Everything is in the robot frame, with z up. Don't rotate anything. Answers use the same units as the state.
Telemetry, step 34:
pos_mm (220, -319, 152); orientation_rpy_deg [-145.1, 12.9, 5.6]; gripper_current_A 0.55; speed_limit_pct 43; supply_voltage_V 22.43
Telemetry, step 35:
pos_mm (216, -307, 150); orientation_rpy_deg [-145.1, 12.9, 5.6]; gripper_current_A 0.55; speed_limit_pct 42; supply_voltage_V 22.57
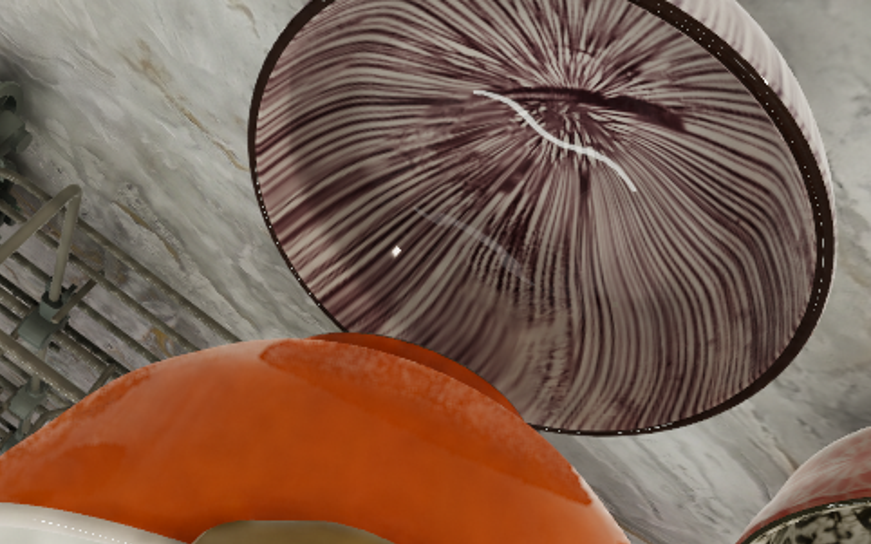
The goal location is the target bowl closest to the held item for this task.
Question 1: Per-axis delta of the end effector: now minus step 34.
(-4, 12, -2)
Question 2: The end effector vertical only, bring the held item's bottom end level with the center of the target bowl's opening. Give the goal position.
(216, -307, 112)
